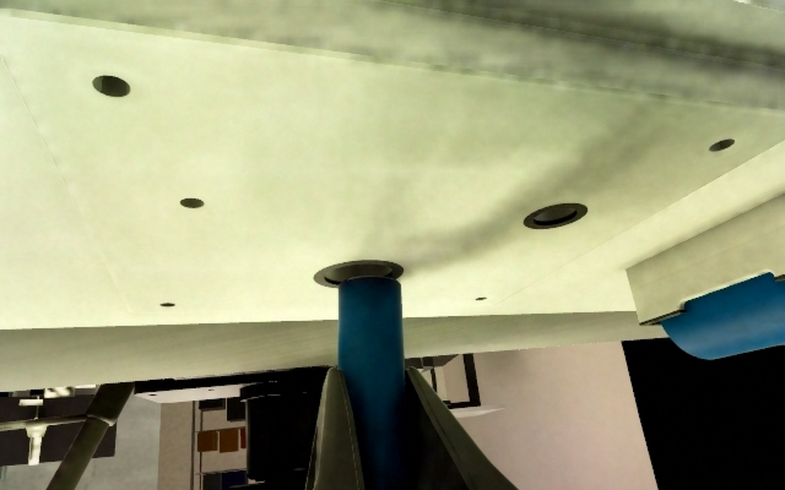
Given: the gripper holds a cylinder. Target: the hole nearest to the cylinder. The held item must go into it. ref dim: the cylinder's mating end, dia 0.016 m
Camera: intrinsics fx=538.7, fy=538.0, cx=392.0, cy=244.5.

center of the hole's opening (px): [358, 275]
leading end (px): [369, 284]
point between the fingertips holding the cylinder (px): [366, 374]
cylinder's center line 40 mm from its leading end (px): [372, 453]
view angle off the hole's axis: 72°
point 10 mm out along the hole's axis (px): [362, 315]
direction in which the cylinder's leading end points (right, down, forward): [-0.03, -0.93, 0.37]
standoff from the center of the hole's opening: 1 mm
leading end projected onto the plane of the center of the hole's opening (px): [369, 279]
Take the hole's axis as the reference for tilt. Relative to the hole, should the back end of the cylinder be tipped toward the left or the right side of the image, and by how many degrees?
Toward the right side, 4 degrees
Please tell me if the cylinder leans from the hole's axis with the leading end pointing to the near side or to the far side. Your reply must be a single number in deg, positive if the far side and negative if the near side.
1
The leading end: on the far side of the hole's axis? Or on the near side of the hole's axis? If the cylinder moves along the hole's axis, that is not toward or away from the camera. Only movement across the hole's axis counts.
far side
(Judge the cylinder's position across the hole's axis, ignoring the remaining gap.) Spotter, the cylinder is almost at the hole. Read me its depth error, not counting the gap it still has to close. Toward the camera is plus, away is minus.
-4 mm
